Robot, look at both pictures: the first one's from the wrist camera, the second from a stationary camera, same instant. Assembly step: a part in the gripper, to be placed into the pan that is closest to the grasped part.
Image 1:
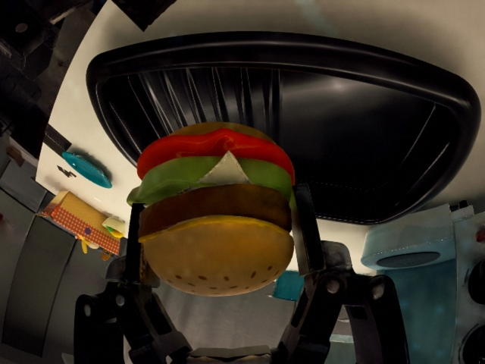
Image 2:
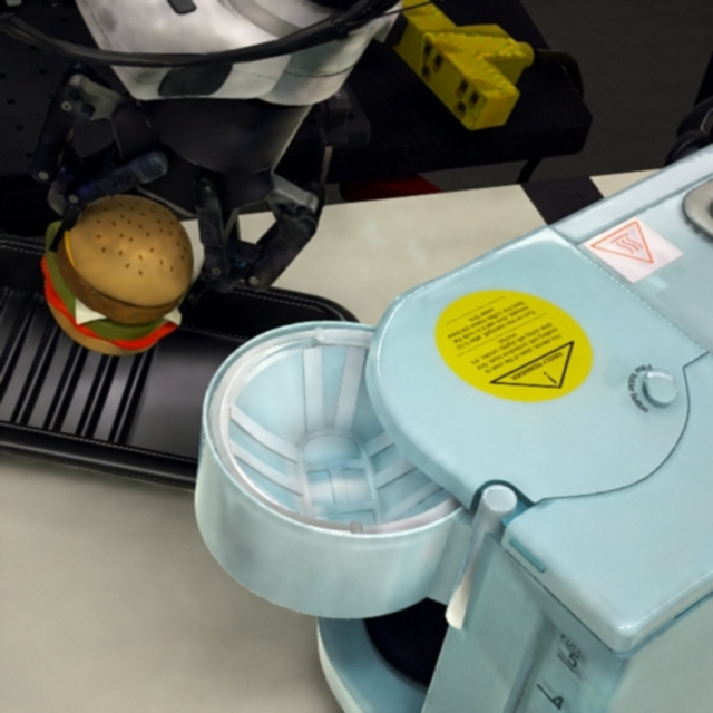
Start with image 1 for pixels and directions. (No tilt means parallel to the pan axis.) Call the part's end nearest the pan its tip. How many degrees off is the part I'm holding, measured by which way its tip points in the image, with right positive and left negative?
-18°
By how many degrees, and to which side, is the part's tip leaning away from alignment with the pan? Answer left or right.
18 degrees, left
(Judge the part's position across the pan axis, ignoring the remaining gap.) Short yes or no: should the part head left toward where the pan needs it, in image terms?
No
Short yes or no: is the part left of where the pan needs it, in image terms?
Yes
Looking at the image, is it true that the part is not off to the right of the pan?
Yes
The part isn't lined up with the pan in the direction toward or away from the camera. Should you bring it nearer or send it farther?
Farther
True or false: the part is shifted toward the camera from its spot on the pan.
True
